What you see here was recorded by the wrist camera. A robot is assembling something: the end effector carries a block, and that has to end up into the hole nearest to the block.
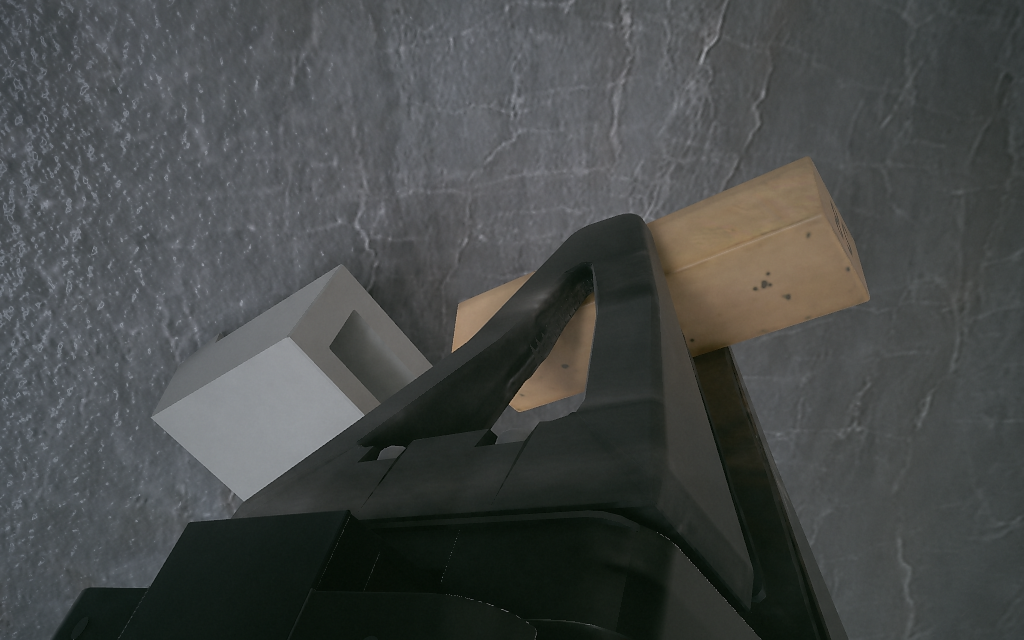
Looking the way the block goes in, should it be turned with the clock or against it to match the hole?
With it

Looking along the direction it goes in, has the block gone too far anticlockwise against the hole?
Yes

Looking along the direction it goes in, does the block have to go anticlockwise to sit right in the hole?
No

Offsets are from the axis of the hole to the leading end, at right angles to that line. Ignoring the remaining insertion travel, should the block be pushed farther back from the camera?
No.

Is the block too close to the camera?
No.

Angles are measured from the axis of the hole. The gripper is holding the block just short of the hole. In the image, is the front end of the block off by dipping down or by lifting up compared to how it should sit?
up

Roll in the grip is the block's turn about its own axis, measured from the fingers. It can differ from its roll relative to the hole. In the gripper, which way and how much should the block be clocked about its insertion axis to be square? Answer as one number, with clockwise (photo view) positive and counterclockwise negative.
8°

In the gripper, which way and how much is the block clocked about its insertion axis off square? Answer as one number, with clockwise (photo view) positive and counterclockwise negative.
-8°

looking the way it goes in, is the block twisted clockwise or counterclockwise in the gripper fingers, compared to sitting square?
counterclockwise

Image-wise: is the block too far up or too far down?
Too far down
